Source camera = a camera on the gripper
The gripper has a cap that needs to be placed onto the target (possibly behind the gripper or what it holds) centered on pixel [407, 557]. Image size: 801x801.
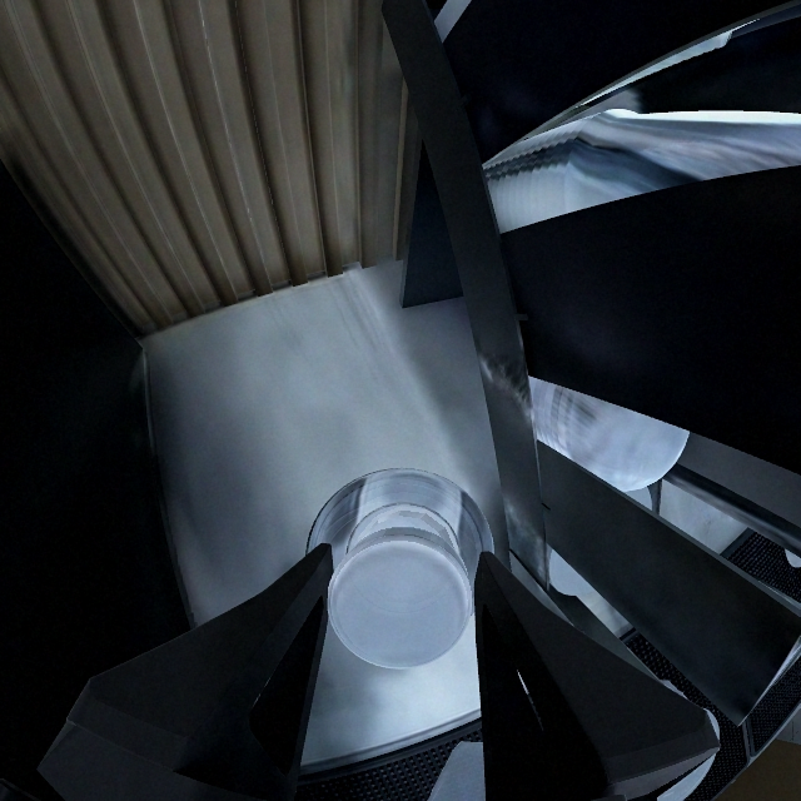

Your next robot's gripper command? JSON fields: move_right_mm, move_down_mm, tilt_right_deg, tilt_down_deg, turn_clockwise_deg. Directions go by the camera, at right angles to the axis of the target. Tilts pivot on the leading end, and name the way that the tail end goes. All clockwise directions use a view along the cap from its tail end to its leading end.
{"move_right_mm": 2.4, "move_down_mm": -11.2, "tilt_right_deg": 3, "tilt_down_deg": -7, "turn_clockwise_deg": 0}
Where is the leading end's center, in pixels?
[402, 591]
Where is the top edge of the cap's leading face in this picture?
[402, 525]
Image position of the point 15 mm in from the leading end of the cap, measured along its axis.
[402, 602]
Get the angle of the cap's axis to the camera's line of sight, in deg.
12
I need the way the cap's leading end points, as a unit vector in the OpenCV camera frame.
[0.00, 0.27, 0.96]
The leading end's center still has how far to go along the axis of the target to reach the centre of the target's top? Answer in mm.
Hard to tell when looking along the axis: about 7 to 22 mm. A look from the side would help.
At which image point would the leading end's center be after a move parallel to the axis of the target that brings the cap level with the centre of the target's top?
[400, 589]
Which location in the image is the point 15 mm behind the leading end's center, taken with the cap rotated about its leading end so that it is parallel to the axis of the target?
[406, 595]
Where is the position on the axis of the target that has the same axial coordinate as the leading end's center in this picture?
[410, 556]
